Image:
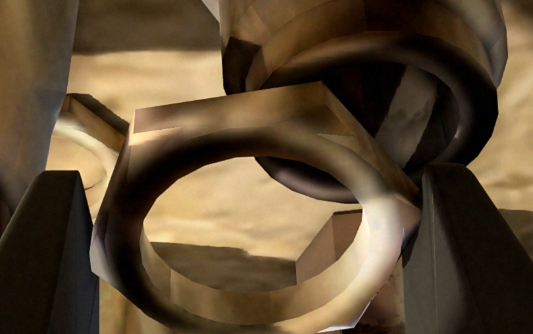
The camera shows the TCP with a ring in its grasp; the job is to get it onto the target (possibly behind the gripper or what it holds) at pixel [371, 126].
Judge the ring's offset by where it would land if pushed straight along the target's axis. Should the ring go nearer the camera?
Yes
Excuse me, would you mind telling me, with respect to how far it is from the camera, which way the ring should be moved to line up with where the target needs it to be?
Nearer the camera
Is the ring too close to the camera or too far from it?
Too far
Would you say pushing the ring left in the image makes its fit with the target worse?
Yes
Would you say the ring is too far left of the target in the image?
Yes
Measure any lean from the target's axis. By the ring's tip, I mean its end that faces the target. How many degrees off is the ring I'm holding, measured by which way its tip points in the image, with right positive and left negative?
-2.4°
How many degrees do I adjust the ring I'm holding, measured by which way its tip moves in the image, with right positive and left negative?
2.4°
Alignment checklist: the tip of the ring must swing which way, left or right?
right
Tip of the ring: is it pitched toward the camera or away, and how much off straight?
Away, 11.3°
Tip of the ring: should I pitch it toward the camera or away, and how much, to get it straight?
Toward, 11.3°
